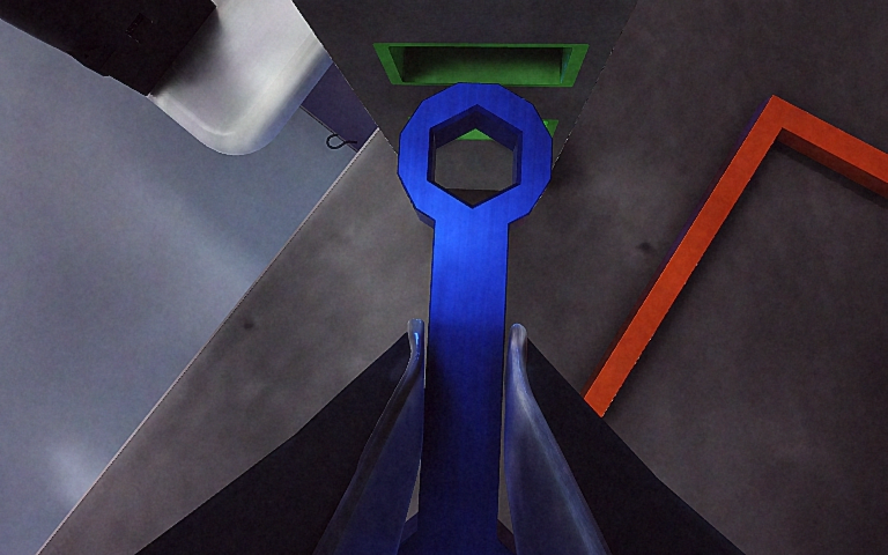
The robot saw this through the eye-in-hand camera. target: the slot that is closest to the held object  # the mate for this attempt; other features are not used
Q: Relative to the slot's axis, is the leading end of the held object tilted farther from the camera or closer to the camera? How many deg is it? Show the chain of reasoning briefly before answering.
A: Leading end at x=477, y=94
50 mm back along its center line: x=465, y=345
If it were straight, that would be at x=463, y=343
The difference has a component of 2.0 px closer to the camera
At about 0.6 px/mm, that's 2.0 / 0.6 = 3.3 mm
Its back end leans asin(3.3 / 50) = 4° that way, so its leading end points farther from the camera
Answer: Farther, 4°
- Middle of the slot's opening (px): x=479, y=66
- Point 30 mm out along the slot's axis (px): x=471, y=215
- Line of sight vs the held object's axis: 63°
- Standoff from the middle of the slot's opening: 5.7 mm
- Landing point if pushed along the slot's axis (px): x=479, y=67
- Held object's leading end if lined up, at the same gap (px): x=477, y=94
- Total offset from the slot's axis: 0.2 mm
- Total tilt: 4°
